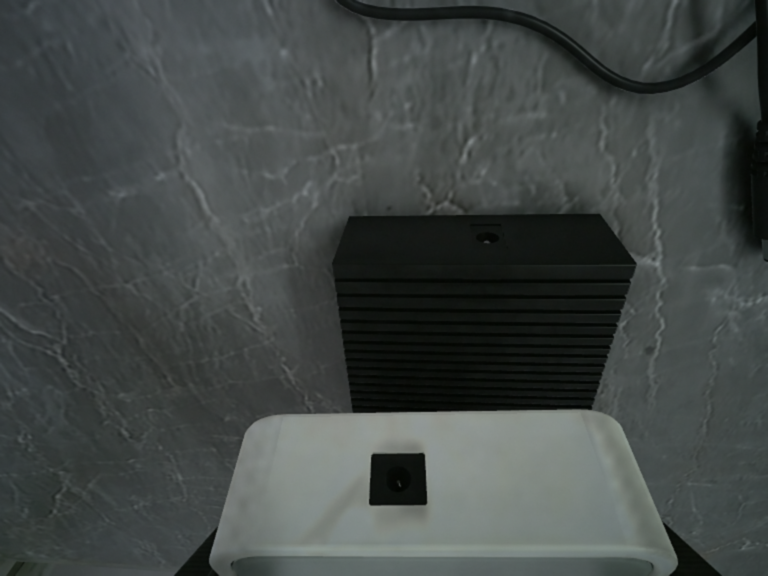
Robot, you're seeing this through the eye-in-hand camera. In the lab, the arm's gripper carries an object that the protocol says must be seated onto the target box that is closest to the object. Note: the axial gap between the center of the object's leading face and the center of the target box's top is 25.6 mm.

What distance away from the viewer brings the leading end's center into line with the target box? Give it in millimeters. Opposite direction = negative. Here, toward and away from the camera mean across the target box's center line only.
11.0
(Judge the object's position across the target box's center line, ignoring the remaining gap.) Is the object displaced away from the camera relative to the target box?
No
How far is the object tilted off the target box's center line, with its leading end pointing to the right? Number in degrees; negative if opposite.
-3.0
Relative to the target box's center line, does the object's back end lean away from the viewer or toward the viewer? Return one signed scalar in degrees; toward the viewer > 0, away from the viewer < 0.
-8.0
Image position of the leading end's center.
(428, 521)
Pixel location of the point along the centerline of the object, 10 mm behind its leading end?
(430, 566)
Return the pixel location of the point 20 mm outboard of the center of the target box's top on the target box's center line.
(468, 523)
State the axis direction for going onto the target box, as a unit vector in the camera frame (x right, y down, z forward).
[0.09, -0.56, 0.82]
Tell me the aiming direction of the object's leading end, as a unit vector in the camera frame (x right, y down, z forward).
[0.02, -0.67, 0.74]
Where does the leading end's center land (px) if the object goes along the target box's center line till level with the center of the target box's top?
(428, 435)
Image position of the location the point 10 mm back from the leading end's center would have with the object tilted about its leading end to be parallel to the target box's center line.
(427, 563)
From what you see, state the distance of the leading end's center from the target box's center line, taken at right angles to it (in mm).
15.2
